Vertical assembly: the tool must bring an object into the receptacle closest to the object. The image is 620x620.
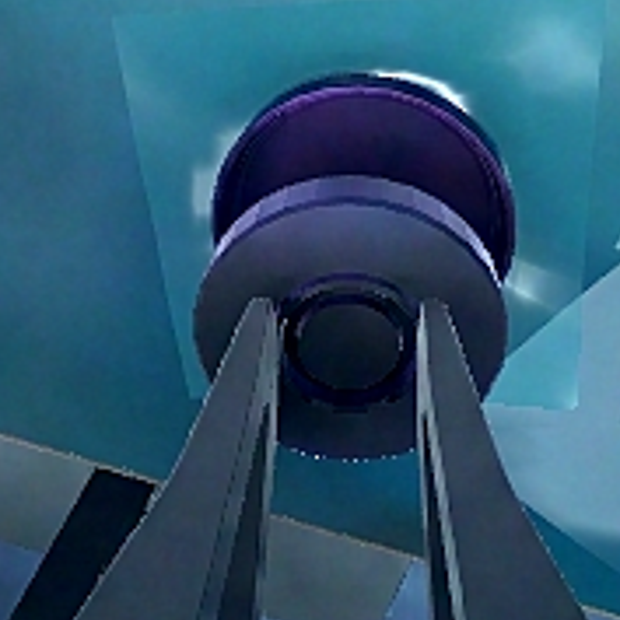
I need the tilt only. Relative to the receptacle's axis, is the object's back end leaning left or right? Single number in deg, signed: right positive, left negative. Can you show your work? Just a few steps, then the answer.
Leading end at [350, 308]
10 mm back along its center line: [349, 338]
If it were straight, that would be at [344, 338]
The difference has a component of 4.7 px right
At about 5.68 px/mm, that's 4.7 / 5.68 = 0.8 mm
Its back end leans asin(0.8 / 10) = 5° that way, so its leading end points left
So: +5
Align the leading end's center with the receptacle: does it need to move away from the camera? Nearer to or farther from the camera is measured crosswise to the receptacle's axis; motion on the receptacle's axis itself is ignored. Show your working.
Leading end at [350, 308], receptacle at [359, 236]
Gap along the axis ≈ 15.1 mm
Pushed straight in, it lands at [358, 269]
Its miss has a component of 32.6 px away from the camera
Scale that way ≈ 4.31 px/mm
Offset = 32.6 / 4.31 = 7.6 mm
So: no
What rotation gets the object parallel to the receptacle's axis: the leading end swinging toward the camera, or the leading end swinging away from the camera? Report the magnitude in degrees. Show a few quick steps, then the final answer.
If it were straight, the object would be seen about 33° from end-on
It's seen about 32° from end-on
Its back end leans 33 - 32 = 1° toward the camera, so its leading end points away from the camera
So: toward, 1 degree
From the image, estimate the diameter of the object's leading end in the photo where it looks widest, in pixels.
288 px
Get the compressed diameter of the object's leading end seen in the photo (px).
245 px
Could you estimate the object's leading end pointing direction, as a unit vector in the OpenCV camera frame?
[0.04, -0.45, 0.89]
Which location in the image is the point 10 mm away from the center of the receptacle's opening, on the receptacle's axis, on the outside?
[354, 259]
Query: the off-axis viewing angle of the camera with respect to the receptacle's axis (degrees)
27 degrees
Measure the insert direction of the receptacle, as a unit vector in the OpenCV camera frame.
[0.13, -0.45, 0.88]
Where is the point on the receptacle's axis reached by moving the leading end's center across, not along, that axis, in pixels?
[351, 272]
